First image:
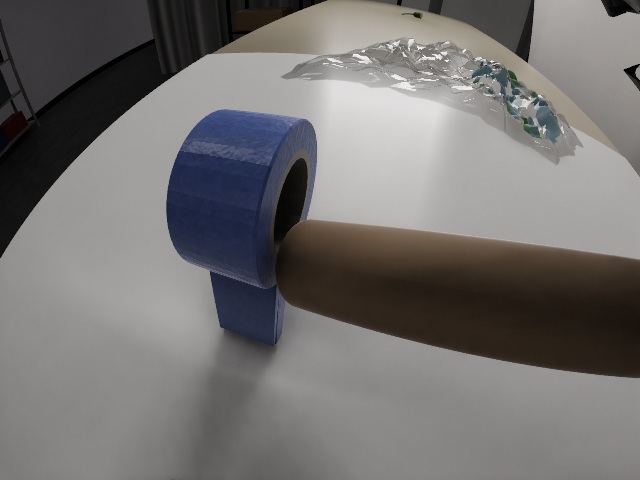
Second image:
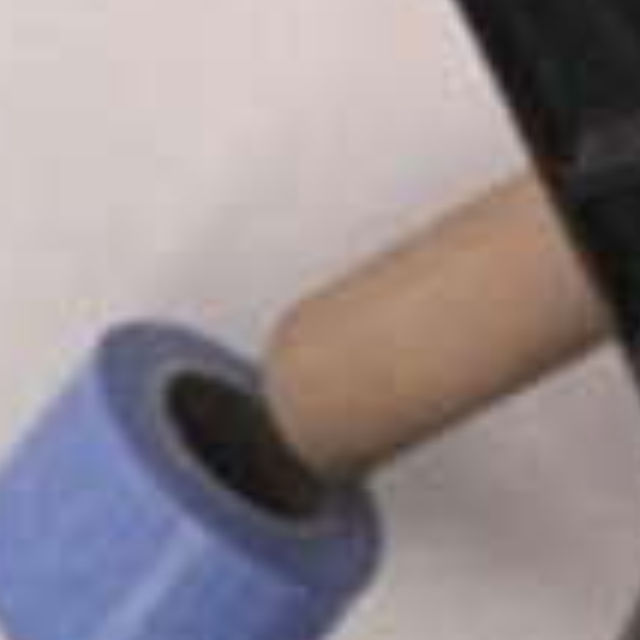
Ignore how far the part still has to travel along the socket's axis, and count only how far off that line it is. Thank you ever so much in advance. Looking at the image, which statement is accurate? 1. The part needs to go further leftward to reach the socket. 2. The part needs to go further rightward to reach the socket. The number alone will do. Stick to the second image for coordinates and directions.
1
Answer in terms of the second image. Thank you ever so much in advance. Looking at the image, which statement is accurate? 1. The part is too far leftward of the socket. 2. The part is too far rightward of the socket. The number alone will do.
2
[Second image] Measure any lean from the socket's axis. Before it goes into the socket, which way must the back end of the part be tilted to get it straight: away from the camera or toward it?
The back end must be tilted 20° away from the camera.
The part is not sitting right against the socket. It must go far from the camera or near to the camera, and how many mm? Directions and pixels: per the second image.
Near to the camera, by 16 mm.
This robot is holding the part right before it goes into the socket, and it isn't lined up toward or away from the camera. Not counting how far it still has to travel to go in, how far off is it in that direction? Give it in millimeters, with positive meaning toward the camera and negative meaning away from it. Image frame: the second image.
-16 mm
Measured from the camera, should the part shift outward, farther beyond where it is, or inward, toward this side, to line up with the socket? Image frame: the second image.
Inward
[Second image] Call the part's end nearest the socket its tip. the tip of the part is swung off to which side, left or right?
left
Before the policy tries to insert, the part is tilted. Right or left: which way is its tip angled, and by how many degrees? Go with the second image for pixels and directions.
Left, 19 degrees
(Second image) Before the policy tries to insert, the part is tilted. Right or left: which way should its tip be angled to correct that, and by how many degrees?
Right, 19 degrees
